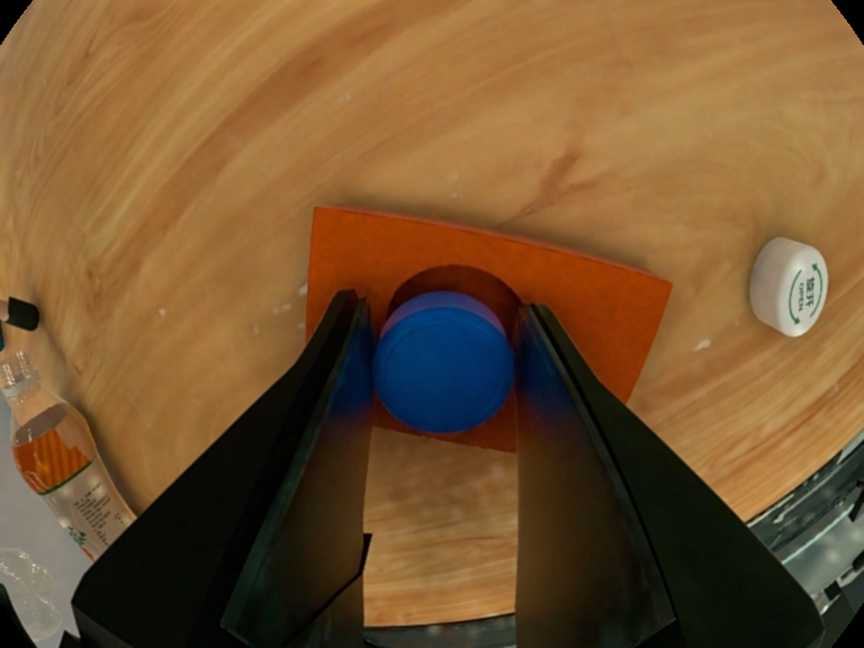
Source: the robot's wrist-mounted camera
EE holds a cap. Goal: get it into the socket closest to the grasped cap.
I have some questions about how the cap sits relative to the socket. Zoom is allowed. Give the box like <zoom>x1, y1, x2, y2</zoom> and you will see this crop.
<zoom>310, 140, 630, 460</zoom>
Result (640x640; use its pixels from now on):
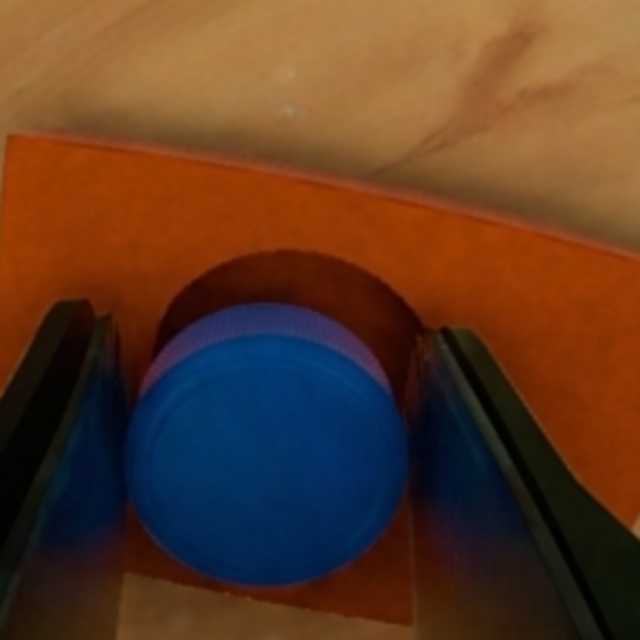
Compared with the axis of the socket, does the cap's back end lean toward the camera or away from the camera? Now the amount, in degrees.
Toward, 1°
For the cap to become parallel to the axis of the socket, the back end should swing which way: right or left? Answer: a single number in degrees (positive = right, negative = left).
-5
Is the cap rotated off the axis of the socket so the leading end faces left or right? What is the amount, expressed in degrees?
Left, 5°
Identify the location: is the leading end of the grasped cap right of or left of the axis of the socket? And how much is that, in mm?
Left, 2.1 mm
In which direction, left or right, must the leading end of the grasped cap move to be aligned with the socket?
Right
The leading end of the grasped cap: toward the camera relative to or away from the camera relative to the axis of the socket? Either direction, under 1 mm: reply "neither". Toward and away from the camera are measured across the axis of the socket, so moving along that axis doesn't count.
Away
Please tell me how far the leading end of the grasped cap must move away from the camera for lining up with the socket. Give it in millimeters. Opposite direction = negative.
-3.0
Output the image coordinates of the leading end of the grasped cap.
(265, 428)
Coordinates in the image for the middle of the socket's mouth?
(288, 401)
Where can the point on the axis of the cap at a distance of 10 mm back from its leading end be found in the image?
(266, 470)
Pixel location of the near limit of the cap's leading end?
(285, 304)
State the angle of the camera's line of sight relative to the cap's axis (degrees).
26°
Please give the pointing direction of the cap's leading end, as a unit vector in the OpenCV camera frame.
[0.03, -0.35, 0.93]
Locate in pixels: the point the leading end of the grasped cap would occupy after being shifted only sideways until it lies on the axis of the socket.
(287, 408)
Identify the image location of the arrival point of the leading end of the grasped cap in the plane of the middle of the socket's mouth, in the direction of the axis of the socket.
(267, 421)
